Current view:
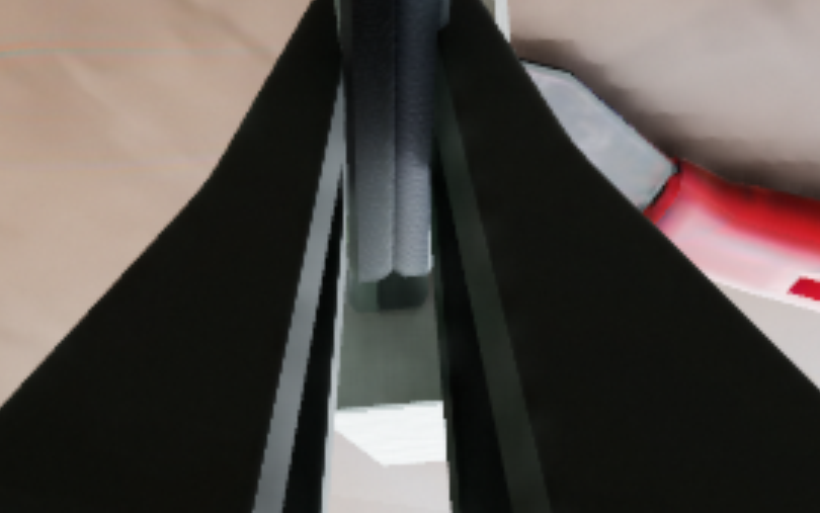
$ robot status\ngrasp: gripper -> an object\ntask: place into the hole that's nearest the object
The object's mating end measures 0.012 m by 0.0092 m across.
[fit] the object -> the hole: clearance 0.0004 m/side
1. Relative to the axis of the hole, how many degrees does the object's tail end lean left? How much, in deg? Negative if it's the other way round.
-12
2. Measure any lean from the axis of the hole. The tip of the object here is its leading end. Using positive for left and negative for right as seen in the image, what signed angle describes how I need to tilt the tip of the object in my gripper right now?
-12°
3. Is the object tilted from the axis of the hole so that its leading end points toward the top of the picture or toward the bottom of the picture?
down
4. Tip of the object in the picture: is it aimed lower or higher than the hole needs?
lower
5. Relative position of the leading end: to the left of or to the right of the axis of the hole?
right
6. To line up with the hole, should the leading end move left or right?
left
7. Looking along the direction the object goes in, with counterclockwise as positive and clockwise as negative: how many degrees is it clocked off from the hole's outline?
5°
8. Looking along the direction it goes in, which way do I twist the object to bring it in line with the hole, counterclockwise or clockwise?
Twist it 5° clockwise.
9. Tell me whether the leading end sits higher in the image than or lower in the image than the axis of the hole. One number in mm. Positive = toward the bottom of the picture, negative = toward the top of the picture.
2.5
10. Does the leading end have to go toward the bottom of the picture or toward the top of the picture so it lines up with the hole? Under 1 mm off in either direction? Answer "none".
up
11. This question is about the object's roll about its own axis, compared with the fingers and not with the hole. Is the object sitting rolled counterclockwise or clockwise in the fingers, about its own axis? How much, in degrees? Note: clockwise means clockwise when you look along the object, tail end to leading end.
counterclockwise, 6°
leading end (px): [387, 222]
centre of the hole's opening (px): [387, 252]
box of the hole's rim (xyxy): [348, 193, 429, 314]
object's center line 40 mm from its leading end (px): [389, 20]
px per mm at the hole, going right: 7.8
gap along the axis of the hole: 20.5 mm
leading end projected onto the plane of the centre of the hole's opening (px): [420, 272]
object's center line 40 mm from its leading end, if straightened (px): [294, 80]
